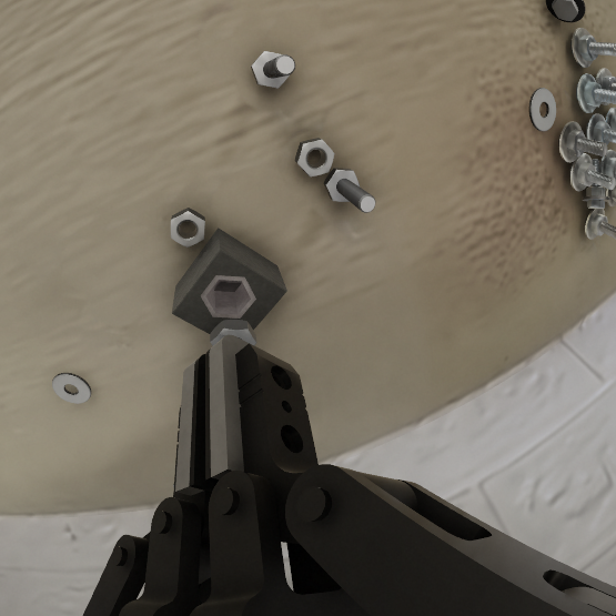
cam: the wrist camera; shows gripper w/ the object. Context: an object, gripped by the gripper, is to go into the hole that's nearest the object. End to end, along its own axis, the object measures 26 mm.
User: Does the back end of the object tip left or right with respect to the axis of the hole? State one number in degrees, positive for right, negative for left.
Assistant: -1.2

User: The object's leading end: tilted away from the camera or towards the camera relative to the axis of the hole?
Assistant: Towards
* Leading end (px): [232, 333]
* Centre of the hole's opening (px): [228, 297]
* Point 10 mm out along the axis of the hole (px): [230, 313]
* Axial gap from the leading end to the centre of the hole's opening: 21 mm
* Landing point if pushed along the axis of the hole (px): [229, 297]
